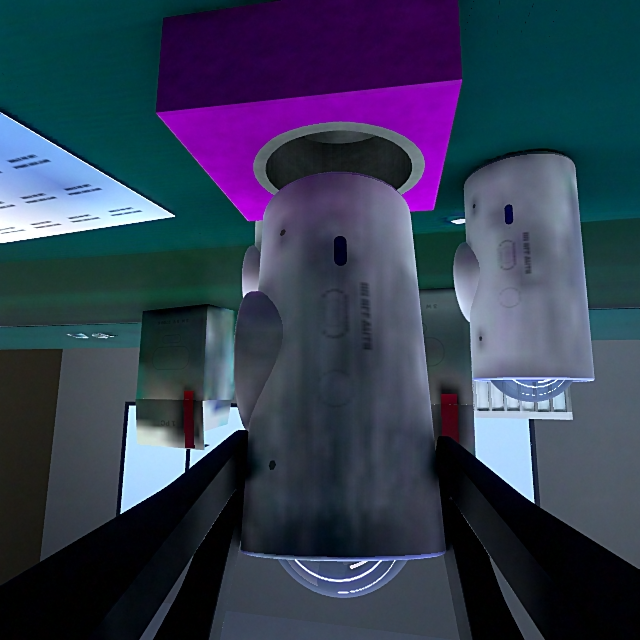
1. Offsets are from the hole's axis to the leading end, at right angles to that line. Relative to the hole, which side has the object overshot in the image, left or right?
Left

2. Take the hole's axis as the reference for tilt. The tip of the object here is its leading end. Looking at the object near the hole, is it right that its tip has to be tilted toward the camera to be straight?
Yes

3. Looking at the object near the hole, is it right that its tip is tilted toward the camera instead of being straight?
No
